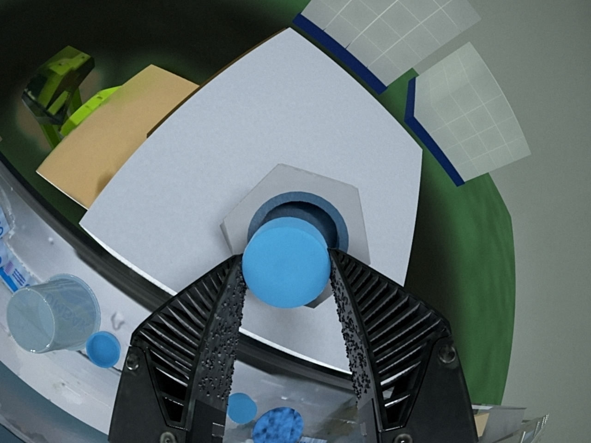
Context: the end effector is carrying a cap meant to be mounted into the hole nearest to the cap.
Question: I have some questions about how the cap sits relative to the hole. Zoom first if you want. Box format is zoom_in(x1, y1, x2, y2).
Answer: zoom_in(180, 140, 360, 320)
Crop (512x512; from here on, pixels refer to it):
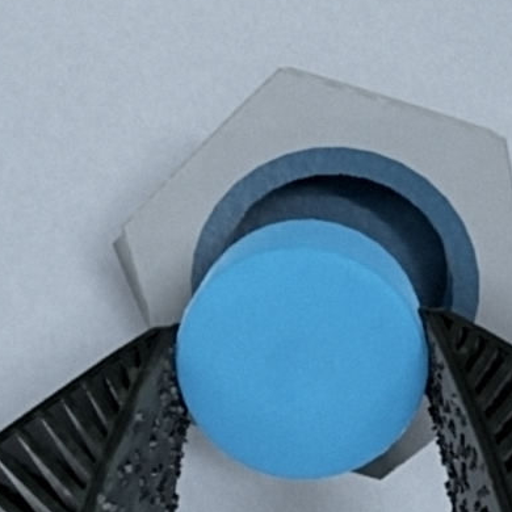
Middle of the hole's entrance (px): (333, 292)
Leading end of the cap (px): (306, 333)
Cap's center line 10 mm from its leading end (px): (302, 356)
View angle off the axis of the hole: 18°
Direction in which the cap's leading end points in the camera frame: [0.03, -0.16, 0.99]
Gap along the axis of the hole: 13.0 mm
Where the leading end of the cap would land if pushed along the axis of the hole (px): (313, 304)
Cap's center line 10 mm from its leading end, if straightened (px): (300, 360)
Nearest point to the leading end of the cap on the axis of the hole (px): (329, 320)
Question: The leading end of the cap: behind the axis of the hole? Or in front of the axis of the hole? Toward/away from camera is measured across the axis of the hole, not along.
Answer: Behind
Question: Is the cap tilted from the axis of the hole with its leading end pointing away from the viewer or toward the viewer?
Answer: Away
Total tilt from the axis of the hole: 4°
